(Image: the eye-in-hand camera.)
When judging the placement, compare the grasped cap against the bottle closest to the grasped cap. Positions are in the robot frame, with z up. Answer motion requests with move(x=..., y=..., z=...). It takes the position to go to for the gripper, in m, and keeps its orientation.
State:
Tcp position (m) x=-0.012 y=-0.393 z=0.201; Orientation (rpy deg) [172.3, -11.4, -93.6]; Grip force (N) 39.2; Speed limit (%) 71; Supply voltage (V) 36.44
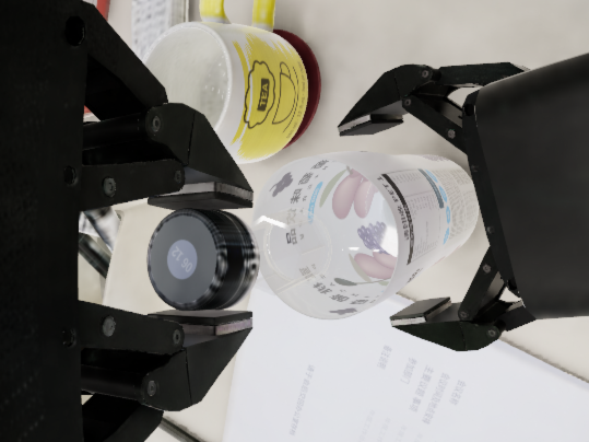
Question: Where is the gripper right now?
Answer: x=-0.012 y=-0.393 z=0.201
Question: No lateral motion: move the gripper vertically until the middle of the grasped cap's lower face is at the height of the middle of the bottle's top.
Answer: move(x=-0.012, y=-0.393, z=0.192)
